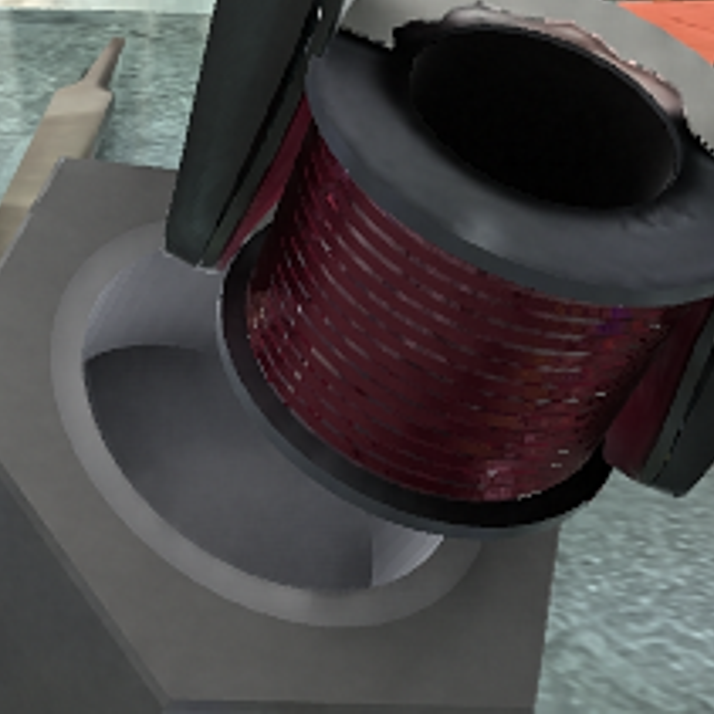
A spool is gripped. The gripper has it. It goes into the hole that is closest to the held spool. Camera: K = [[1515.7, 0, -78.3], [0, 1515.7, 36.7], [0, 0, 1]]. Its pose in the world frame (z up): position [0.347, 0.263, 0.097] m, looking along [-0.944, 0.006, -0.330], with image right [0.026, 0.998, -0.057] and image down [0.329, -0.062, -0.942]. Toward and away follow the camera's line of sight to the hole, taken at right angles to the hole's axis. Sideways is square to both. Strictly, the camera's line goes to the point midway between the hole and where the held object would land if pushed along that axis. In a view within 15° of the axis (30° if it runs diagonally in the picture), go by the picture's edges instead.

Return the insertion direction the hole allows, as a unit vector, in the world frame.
[-0.40, -0.28, -0.87]
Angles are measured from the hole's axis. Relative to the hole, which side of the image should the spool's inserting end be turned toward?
Left
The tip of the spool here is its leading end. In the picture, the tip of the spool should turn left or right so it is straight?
left
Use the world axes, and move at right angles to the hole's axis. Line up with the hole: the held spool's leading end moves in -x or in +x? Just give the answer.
-x
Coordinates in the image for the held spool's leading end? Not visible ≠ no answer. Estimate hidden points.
(413, 361)
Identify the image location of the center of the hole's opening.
(272, 400)
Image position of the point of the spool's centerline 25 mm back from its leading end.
(537, 121)
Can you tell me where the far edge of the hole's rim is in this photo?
(358, 295)
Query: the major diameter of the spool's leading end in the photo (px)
430 px
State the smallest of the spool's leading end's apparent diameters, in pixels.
285 px
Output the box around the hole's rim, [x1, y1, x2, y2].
[82, 241, 460, 590]
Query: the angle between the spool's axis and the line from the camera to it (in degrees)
45.0 deg
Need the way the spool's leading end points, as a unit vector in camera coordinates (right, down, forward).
[-0.12, 0.76, 0.63]
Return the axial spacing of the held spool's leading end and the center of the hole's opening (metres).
0.0094 m
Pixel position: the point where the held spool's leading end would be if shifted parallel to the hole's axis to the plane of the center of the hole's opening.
(359, 426)
